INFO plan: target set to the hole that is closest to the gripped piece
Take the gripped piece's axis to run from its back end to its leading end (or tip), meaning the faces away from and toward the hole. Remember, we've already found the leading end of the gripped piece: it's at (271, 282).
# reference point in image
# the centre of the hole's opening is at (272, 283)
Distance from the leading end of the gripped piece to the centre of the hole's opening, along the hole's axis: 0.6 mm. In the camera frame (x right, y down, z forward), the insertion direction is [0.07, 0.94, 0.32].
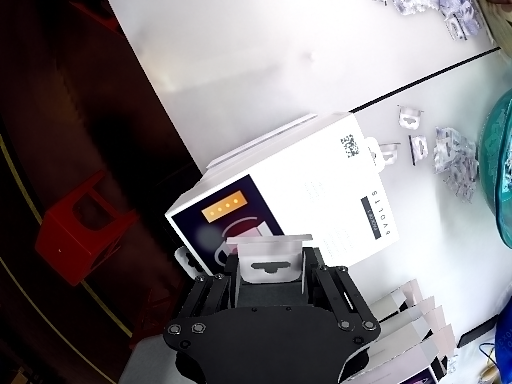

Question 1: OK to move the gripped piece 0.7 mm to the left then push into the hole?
Not yet. That move goes the wrong way. Shift the gripped piece 0.7 mm to the right. Then push it straight in.
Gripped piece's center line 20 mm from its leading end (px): (270, 256)
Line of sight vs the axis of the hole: 51 degrees
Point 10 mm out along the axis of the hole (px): (271, 271)
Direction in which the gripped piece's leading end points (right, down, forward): [0.06, 0.95, 0.29]
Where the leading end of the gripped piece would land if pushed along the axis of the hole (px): (271, 282)
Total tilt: 2 degrees
